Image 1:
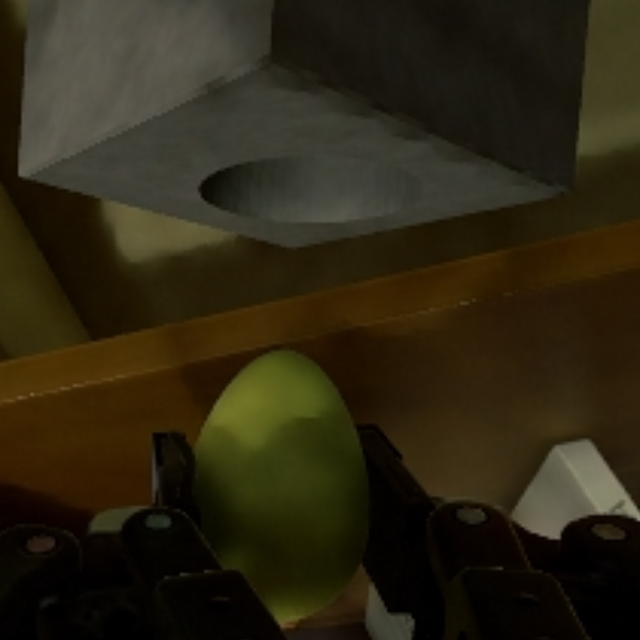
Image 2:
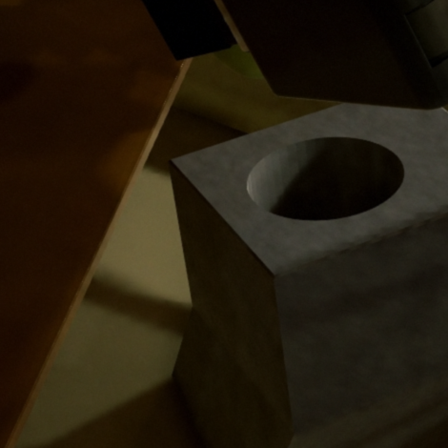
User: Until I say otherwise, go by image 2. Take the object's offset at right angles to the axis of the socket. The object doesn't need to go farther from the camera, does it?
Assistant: No, it doesn't.
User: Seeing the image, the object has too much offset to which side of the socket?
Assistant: The left
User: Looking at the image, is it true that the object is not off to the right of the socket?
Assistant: Yes
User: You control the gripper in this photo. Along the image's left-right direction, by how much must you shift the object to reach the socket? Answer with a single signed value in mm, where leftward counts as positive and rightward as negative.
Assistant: -12.7 mm
